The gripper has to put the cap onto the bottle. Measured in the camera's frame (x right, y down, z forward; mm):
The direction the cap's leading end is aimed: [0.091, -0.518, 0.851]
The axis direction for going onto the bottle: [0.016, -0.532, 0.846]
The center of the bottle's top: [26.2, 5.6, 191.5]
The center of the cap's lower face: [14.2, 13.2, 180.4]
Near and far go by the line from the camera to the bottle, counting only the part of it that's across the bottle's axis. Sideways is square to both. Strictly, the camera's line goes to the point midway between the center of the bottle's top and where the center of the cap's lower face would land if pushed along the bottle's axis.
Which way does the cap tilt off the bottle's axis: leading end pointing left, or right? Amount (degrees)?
Right, 4°
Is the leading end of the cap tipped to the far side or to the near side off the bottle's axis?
Far side
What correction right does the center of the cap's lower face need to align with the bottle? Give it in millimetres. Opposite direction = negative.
+12
